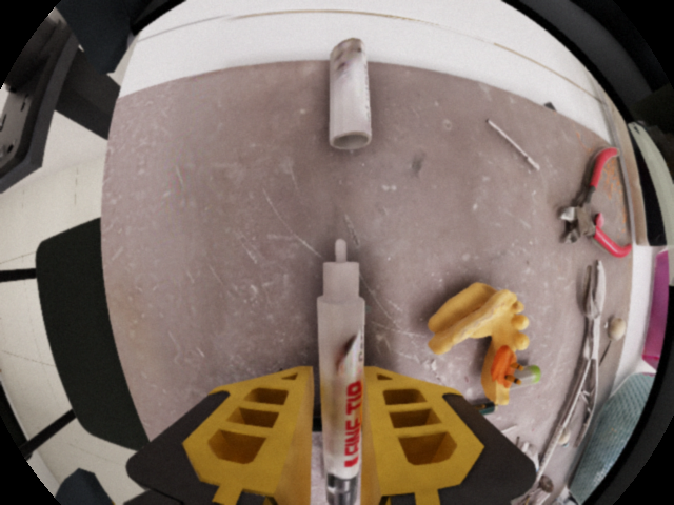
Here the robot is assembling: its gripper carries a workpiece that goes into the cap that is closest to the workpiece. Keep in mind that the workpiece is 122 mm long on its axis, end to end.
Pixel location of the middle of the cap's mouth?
[350, 141]
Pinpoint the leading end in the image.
[340, 238]
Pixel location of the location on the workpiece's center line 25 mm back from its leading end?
[341, 317]
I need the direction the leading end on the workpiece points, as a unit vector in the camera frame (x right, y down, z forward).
[-0.01, -1.00, -0.03]
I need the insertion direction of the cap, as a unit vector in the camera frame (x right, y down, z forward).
[0.00, -1.00, -0.02]
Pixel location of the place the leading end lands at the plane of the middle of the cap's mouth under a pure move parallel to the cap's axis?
[340, 132]
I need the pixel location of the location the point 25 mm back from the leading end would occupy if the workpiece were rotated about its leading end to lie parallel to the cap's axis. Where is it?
[340, 317]
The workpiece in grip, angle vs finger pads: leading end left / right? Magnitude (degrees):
1° left
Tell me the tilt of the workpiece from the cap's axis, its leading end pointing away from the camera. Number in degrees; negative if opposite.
-1
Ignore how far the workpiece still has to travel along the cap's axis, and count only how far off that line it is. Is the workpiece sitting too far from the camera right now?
No
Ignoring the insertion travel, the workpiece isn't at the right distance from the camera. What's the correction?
Move it farther from the camera.
